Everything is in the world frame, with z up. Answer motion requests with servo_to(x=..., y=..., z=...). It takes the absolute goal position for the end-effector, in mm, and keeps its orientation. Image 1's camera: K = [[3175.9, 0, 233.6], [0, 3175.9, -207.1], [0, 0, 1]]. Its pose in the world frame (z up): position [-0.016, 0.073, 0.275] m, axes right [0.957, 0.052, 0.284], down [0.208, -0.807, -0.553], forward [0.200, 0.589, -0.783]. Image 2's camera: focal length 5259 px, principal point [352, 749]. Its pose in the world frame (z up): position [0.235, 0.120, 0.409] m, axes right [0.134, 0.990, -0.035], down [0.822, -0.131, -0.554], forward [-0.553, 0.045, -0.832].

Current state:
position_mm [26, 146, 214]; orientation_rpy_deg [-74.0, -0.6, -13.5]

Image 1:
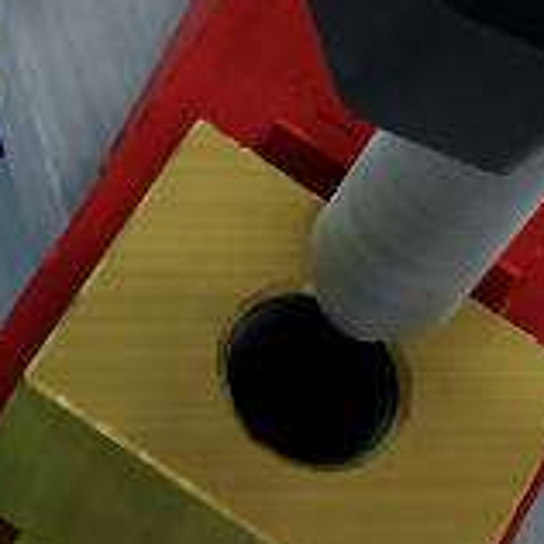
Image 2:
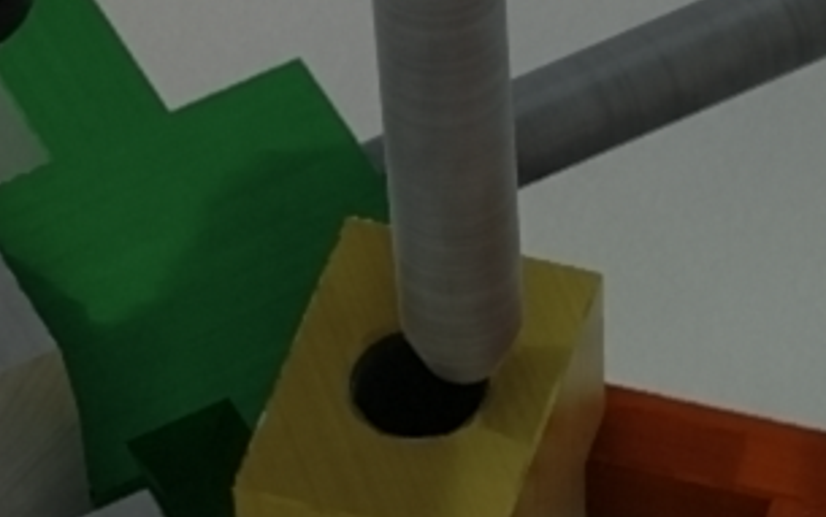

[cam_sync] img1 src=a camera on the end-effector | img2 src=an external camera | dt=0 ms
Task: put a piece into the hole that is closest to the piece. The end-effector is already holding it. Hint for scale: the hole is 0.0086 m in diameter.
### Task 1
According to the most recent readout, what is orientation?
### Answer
[-74.0, -0.6, -13.5]
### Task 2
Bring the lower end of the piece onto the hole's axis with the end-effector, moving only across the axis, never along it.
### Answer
servo_to(x=25, y=143, z=214)
